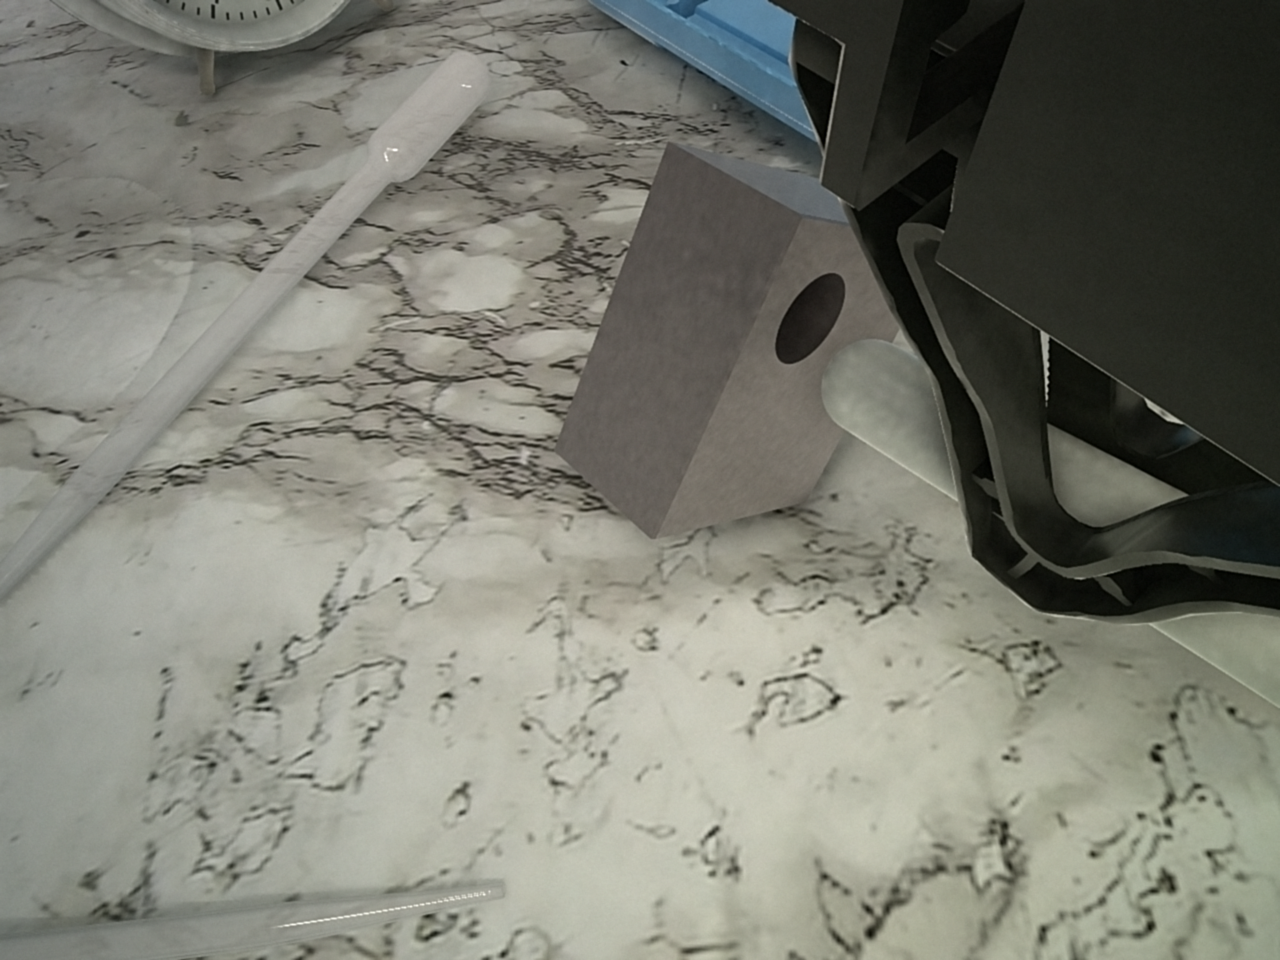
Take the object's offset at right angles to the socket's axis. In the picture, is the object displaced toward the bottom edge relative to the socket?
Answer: Yes

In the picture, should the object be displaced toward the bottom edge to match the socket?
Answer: No

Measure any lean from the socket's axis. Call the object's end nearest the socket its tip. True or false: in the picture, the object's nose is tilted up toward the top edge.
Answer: False

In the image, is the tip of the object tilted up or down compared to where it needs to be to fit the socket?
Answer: down

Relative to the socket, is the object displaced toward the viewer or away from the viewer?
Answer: Away from the viewer
